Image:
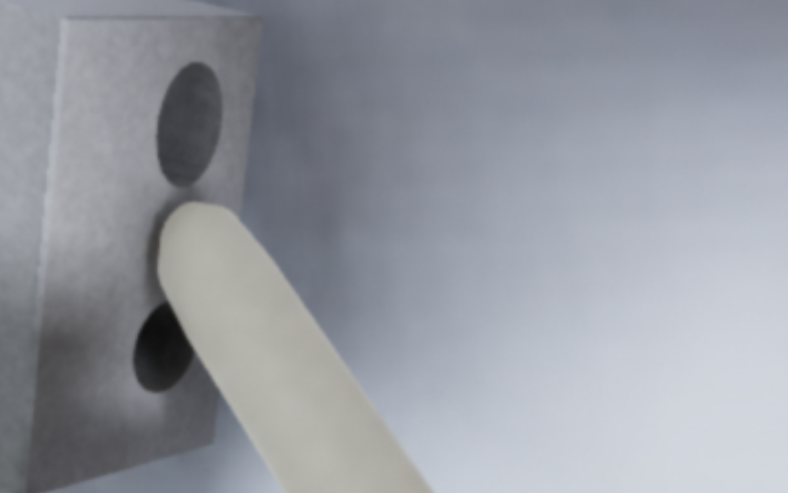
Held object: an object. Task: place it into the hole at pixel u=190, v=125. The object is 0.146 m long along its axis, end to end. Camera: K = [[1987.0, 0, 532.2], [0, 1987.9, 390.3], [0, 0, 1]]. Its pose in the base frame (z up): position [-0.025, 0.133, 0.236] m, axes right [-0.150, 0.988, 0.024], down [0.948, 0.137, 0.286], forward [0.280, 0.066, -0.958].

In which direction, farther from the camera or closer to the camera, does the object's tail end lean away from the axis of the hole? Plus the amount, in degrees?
21° closer

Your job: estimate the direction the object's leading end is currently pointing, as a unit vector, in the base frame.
[-0.31, -0.51, -0.81]

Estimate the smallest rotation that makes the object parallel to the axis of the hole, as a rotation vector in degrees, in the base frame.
[-25, -10, 16]

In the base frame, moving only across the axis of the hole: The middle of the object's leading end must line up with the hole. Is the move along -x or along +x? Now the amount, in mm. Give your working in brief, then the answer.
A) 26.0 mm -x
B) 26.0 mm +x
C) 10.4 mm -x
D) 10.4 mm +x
Move down in the image ≈ -10.5 mm, along [0.97, -0.13, 0.22]
Move farther from the camera ≈ -1.0 mm, along [0.25, 0.51, -0.82]
x: -10.5 × 0.97 + -1.0 × 0.25 = -10.4 mm
Answer: C

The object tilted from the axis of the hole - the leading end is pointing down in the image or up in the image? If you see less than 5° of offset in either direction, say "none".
up

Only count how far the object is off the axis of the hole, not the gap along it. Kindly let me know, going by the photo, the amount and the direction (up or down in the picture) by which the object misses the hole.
Down, 10.5 mm

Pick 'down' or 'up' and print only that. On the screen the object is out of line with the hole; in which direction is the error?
down

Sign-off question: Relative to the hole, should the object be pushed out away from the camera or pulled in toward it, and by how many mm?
In toward the camera, 1.0 mm

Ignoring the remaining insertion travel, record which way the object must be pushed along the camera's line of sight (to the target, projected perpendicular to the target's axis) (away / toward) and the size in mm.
Toward, 1.0 mm
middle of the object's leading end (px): [184, 230]
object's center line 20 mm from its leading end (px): [260, 344]
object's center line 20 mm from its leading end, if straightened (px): [343, 278]
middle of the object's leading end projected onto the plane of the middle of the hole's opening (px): [169, 226]
